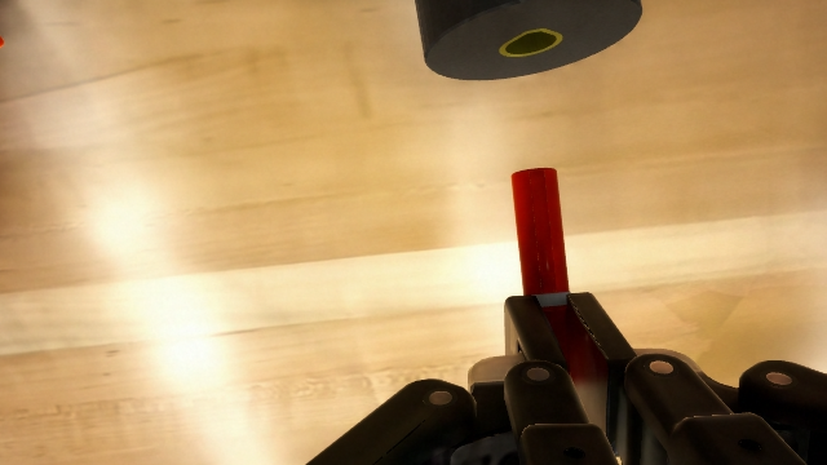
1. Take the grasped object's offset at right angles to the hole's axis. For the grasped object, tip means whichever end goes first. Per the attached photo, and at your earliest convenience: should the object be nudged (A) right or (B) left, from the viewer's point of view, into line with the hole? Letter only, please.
A
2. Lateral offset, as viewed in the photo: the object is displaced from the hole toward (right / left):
Left
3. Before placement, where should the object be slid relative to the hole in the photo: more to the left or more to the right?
It should be slid more to the right.
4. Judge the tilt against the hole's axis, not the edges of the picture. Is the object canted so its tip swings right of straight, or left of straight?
Right
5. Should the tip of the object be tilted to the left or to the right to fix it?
The tip should be tilted to the left.
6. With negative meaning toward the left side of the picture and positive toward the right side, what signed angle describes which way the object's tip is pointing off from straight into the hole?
+4°
